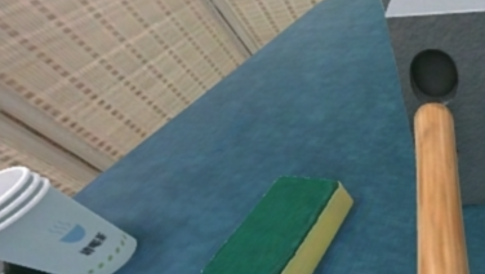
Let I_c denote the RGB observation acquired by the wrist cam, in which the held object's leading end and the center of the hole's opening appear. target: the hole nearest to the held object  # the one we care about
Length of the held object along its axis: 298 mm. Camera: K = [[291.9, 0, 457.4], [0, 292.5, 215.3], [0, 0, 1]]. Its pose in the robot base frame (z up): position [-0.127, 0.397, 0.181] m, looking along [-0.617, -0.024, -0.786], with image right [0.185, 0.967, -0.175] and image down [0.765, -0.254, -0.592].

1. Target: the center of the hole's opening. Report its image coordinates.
[434, 80]
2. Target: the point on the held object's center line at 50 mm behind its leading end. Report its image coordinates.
[438, 199]
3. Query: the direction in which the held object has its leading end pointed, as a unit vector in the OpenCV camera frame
[-0.09, -0.86, 0.50]
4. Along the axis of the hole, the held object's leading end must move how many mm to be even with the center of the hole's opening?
22 mm
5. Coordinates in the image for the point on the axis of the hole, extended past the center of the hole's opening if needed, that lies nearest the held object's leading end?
[432, 103]
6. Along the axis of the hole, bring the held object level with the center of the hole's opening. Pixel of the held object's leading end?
[435, 98]
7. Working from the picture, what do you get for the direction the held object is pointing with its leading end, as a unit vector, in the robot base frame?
[-0.98, 0.12, 0.13]
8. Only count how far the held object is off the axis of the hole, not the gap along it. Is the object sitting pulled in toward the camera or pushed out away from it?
Pushed out away from the camera, 11 mm.
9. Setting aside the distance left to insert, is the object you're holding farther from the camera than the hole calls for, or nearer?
Farther
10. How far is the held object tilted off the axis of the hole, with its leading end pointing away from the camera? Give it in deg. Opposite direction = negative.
-6
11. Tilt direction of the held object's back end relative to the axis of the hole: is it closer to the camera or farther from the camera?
farther
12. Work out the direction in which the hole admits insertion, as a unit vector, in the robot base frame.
[-0.98, 0.18, 0.00]
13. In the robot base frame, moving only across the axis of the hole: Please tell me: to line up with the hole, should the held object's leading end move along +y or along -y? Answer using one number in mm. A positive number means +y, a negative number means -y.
2
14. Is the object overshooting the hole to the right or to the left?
right
